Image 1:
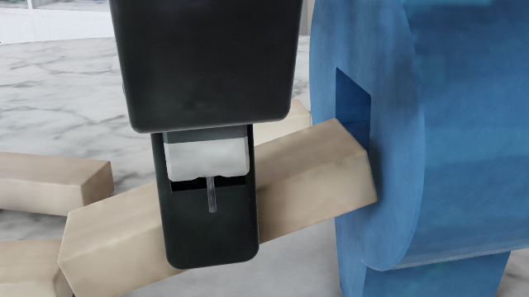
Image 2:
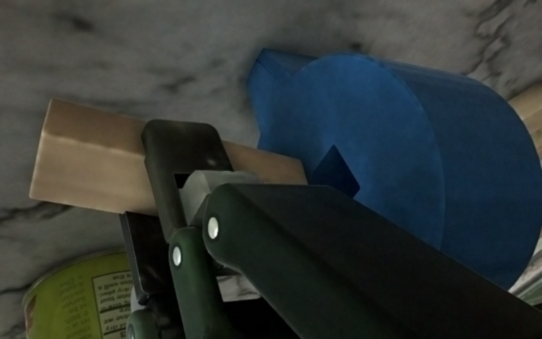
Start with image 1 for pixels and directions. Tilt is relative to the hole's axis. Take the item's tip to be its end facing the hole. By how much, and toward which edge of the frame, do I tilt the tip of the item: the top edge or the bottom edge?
13° toward the bottom edge
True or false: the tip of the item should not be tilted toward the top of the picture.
True
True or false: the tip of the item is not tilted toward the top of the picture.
False
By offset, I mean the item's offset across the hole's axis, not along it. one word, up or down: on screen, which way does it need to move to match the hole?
up
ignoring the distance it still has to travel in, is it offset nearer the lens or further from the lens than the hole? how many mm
nearer the lens, 8 mm
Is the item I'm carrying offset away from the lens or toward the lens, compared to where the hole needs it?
It's offset toward the lens.
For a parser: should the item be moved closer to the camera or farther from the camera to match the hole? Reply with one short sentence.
It should be moved farther from the camera.
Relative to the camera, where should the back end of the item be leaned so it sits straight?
Toward the camera
